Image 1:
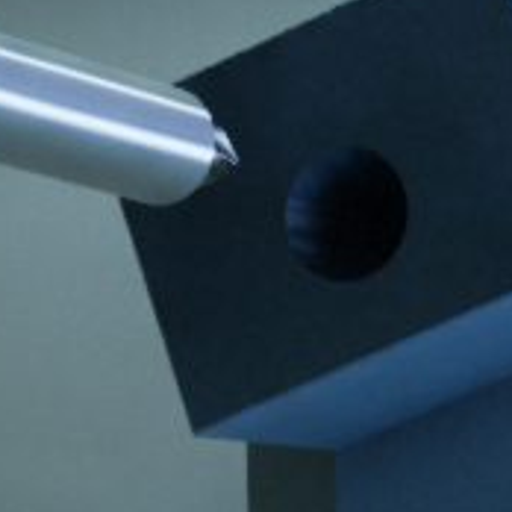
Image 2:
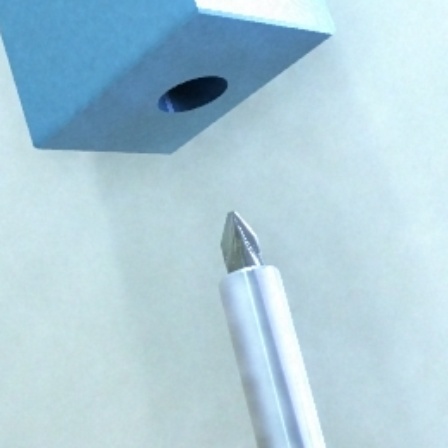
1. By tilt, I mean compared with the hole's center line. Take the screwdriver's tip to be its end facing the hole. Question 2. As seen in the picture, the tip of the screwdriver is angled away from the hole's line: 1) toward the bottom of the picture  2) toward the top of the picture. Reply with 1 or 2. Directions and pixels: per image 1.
1
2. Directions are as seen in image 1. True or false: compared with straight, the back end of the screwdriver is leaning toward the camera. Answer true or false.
false
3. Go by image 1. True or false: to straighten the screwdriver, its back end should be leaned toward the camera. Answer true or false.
true
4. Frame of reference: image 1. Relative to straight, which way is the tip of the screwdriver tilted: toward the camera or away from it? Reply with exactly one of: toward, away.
toward
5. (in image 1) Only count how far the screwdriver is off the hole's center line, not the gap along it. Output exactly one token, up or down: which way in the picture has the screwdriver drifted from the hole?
up
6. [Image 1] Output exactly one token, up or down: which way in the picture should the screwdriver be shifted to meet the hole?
down
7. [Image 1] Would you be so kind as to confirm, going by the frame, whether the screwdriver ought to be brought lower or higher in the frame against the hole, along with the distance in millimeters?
Lower, 2 mm
